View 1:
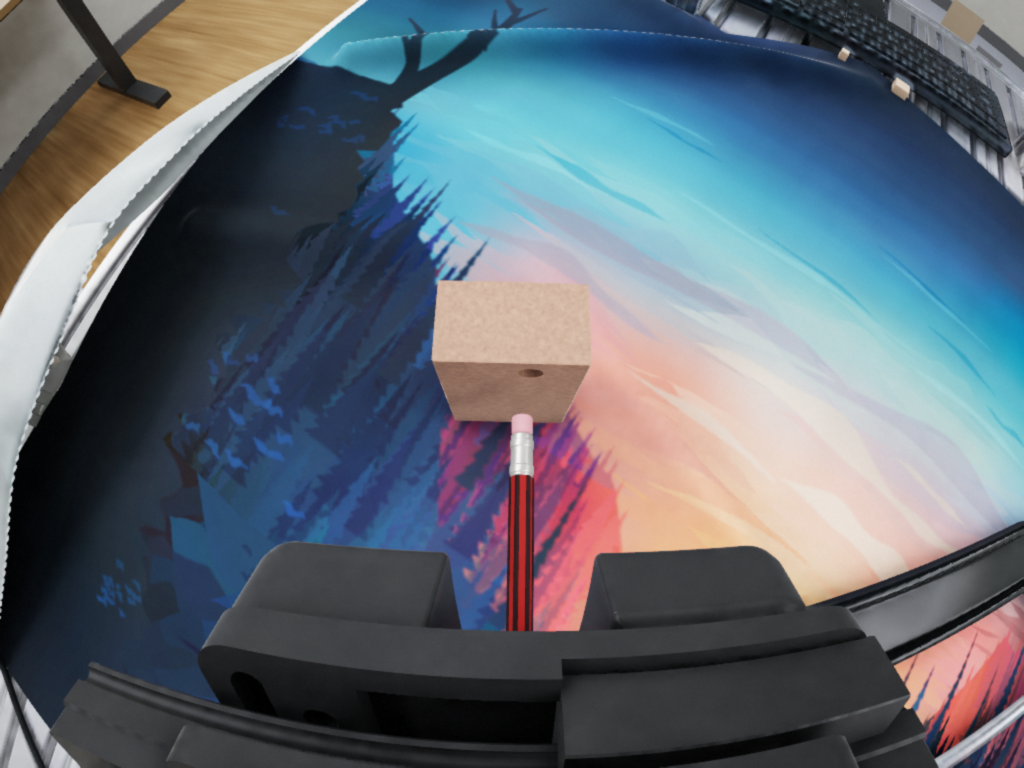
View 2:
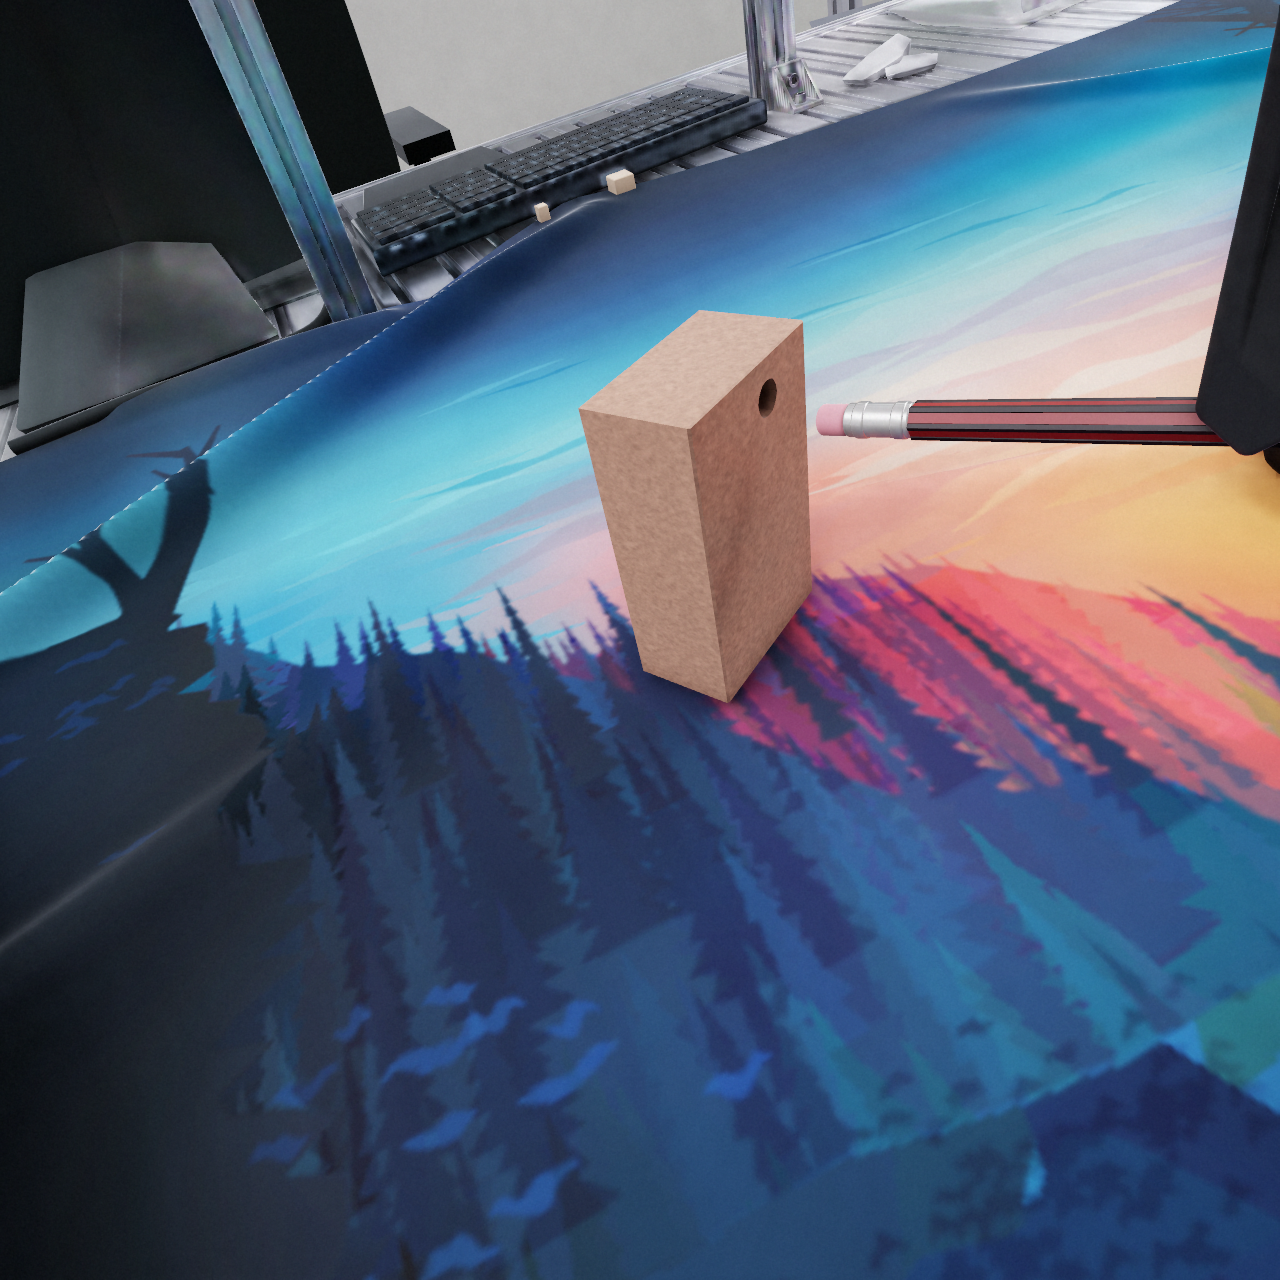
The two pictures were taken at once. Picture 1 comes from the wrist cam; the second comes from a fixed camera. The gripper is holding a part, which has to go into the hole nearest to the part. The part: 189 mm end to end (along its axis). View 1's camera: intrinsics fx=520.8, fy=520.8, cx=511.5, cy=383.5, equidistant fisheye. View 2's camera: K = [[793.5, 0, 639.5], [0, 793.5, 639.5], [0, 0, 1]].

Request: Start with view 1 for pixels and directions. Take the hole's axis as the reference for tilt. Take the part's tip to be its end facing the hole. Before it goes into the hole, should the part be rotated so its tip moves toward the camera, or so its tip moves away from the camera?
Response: It should be rotated so its tip moves toward the camera.
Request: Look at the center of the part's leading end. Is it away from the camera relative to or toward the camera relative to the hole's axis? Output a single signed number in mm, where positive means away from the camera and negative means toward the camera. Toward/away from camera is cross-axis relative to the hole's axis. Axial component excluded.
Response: 1.7
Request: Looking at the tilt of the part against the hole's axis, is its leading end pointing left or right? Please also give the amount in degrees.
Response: 0 deg
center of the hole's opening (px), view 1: (530, 373)
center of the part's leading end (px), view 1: (522, 416)
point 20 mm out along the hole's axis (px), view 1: (529, 428)
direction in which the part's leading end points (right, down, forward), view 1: [0.02, -0.90, 0.44]
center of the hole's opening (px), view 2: (767, 398)
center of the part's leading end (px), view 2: (821, 419)
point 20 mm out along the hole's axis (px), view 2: (844, 410)
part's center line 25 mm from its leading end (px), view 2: (927, 420)
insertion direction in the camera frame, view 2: [-0.81, -0.29, 0.51]
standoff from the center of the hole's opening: 15.4 mm
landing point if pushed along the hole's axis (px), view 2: (763, 410)
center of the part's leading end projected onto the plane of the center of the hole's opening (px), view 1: (522, 374)
